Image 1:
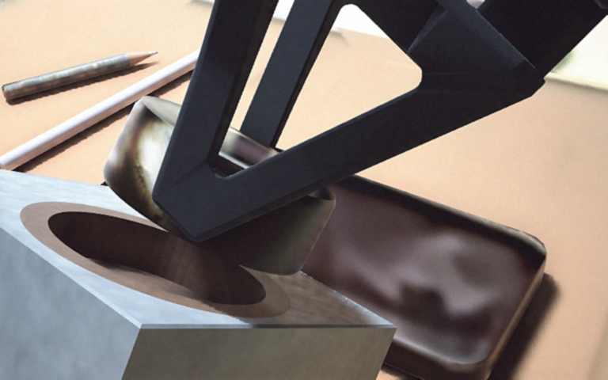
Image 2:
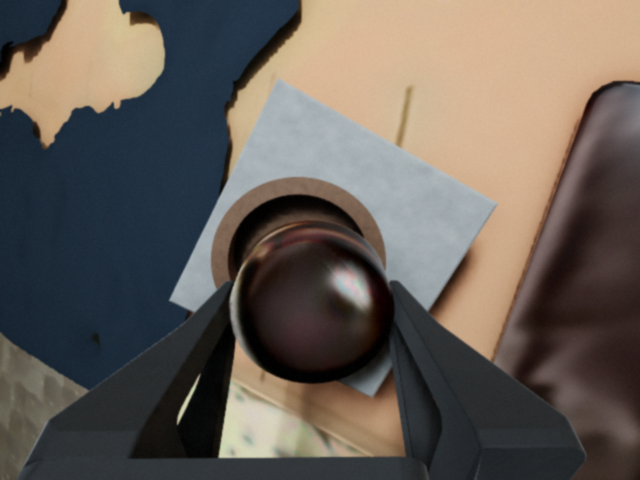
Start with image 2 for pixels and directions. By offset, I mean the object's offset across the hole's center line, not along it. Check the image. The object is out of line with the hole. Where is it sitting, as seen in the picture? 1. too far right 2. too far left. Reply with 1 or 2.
1
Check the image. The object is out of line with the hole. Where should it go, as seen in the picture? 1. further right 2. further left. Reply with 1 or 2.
2
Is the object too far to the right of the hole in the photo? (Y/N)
Y
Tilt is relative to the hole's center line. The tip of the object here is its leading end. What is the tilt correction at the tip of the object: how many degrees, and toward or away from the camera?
7° away from the camera
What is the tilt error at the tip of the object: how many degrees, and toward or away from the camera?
7° toward the camera
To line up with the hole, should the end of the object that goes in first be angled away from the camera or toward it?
away
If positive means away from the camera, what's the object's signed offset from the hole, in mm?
+5.3 mm
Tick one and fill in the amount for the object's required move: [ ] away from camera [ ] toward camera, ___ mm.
Toward camera, 5.3 mm
